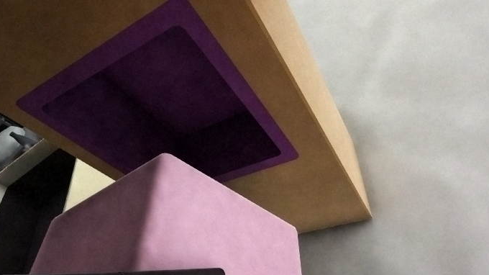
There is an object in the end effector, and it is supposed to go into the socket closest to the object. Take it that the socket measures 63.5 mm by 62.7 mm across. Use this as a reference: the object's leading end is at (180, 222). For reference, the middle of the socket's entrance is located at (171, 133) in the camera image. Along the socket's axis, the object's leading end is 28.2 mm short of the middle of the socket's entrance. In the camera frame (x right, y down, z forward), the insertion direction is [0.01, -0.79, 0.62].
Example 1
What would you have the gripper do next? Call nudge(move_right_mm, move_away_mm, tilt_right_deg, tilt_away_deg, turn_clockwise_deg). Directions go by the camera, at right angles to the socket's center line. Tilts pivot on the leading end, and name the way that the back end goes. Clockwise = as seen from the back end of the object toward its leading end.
nudge(-9.8, -14.1, -2, -1, 9)
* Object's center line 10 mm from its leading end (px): (176, 249)
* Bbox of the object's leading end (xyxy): [52, 147, 298, 260]
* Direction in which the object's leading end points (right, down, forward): [-0.02, -0.80, 0.60]
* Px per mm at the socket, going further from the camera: 1.7
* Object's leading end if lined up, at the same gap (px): (155, 199)
